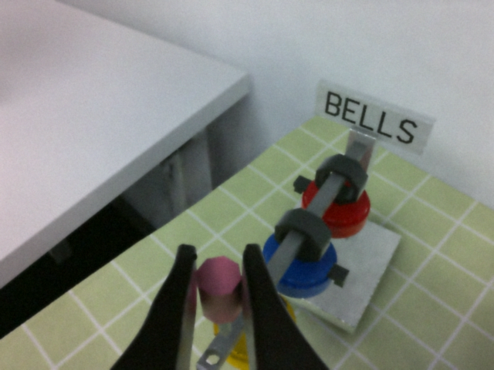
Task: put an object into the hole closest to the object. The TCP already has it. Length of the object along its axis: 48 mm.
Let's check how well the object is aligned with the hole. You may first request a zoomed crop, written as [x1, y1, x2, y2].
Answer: [170, 270, 270, 370]
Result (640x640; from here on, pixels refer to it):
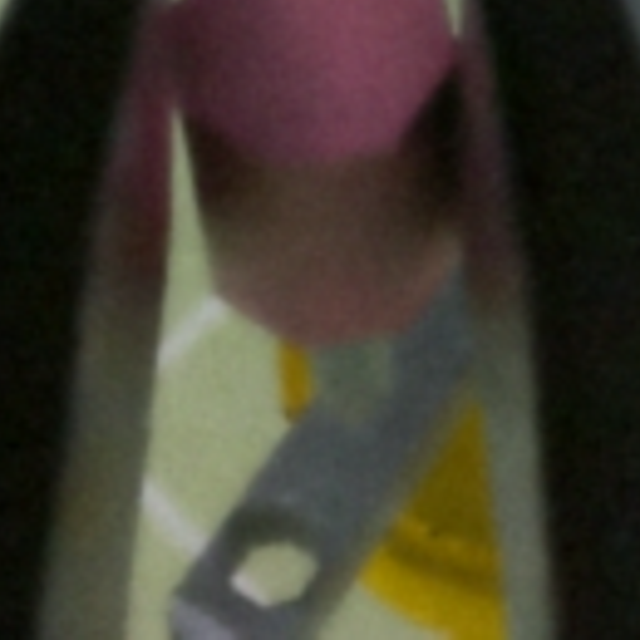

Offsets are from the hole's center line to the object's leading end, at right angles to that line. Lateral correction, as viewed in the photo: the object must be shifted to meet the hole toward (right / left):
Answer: Left

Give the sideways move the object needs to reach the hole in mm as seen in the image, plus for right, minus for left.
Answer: -7 mm

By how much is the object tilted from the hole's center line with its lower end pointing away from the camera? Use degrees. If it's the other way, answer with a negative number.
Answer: 0
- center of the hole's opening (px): (271, 555)
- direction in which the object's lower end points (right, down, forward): [0.01, 0.66, 0.75]
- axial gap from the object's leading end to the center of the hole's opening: 24 mm
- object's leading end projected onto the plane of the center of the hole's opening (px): (368, 552)
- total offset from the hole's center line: 7 mm
